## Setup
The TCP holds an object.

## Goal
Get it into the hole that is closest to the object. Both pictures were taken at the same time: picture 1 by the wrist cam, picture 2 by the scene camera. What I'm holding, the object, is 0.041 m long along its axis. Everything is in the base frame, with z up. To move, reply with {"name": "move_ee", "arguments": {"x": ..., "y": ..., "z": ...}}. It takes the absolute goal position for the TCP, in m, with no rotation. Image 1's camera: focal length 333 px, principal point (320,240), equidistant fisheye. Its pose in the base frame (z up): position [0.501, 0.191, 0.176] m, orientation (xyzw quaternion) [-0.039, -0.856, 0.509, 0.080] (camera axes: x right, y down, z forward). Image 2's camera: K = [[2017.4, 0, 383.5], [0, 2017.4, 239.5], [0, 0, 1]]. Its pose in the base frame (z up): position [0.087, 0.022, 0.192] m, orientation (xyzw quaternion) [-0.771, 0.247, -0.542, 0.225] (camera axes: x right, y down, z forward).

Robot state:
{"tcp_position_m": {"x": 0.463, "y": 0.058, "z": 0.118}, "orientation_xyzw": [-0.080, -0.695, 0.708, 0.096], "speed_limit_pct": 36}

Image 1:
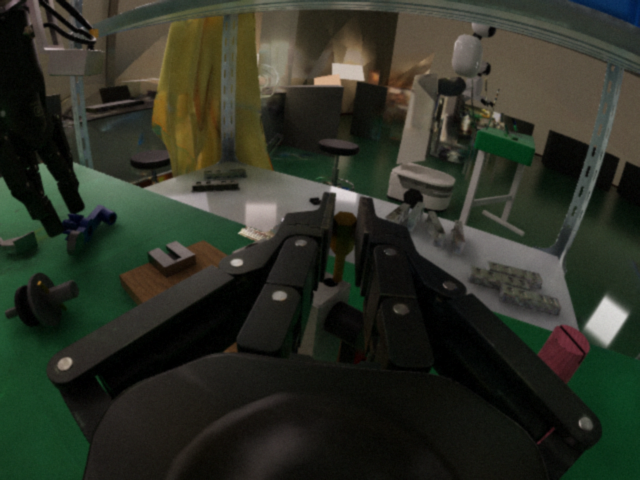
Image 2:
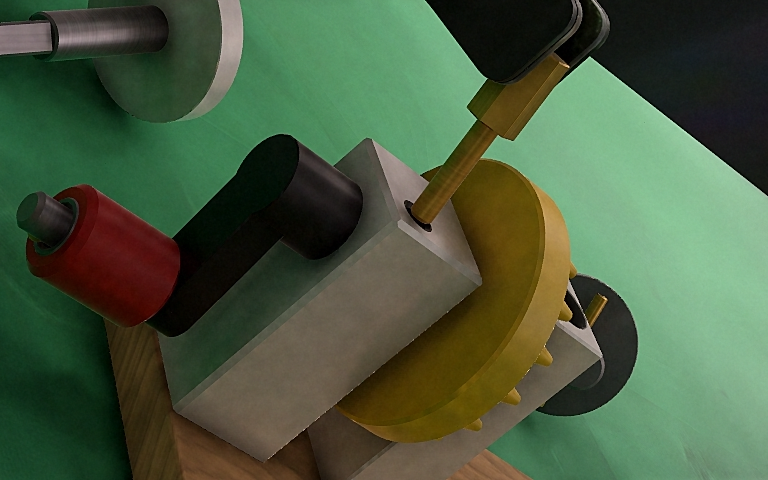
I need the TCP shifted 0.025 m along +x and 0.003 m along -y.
{"name": "move_ee", "arguments": {"x": 0.488, "y": 0.055, "z": 0.118}}
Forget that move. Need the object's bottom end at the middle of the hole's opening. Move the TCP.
{"name": "move_ee", "arguments": {"x": 0.467, "y": 0.059, "z": 0.117}}
